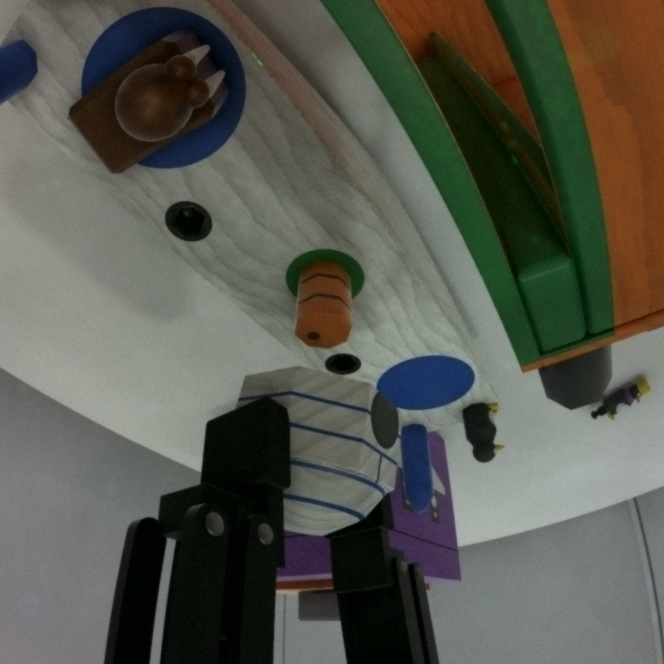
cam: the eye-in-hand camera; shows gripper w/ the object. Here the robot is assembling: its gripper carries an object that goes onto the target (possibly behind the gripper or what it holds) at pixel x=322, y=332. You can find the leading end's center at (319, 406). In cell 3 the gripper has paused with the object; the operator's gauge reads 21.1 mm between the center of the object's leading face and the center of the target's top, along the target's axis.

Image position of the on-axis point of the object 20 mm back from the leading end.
(304, 484)
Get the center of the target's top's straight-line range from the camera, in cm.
11.3 cm
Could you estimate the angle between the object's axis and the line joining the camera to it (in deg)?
68
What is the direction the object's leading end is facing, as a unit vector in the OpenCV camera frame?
[0.15, -0.84, 0.52]
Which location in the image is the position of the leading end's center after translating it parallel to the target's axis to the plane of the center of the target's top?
(321, 340)
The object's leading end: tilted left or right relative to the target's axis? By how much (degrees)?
9° right
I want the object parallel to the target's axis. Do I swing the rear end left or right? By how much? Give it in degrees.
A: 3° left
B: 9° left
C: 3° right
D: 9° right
D
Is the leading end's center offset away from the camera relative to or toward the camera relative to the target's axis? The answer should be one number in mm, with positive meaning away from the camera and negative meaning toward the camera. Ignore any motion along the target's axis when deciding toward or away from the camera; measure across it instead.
3.5
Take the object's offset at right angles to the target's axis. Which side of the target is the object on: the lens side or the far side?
the far side
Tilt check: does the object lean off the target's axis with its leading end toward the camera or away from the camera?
Toward
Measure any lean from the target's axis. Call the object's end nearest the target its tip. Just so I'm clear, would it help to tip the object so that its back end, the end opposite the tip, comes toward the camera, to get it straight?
Yes
